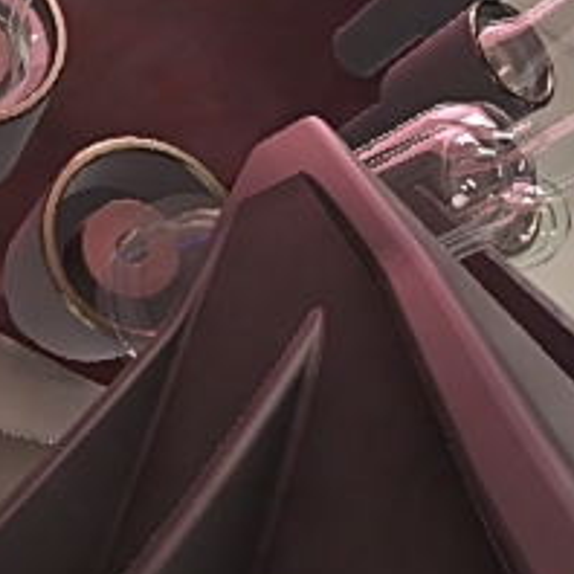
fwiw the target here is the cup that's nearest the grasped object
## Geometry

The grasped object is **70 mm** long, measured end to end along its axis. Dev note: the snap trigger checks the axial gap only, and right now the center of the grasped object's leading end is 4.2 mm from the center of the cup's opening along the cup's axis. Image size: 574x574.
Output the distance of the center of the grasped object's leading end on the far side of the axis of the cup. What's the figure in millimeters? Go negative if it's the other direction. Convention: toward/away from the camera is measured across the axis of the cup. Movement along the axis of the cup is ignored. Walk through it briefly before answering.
Leading end at (164, 307), cup at (148, 237)
Gap along the axis ≈ 4.2 mm
Pushed straight in, it lands at (156, 311)
Its miss has a component of 29.5 px towards the camera
Scale that way ≈ 5.2 px/mm
Offset = 29.5 / 5.2 = 5.7 mm
Final answer: -5.7
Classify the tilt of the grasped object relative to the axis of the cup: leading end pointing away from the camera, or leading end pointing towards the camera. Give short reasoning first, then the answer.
If it were straight, the grasped object would be seen about 23° from end-on
It's seen about 32° from end-on
Its rear end leans 32 - 23 = 9° away from the camera, so its leading end points towards the camera
Final answer: towards
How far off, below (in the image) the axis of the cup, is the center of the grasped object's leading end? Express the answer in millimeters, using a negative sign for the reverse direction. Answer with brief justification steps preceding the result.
Leading end at (164, 307), cup at (148, 237)
Gap along the axis ≈ 4.2 mm
Pushed straight in, it lands at (156, 311)
Its miss has a component of 68.4 px down in the image
Scale that way ≈ 5.7 px/mm
Offset = 68.4 / 5.7 = 12.0 mm
Final answer: 12.0
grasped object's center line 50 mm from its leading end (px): (389, 211)
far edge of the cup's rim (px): (221, 201)
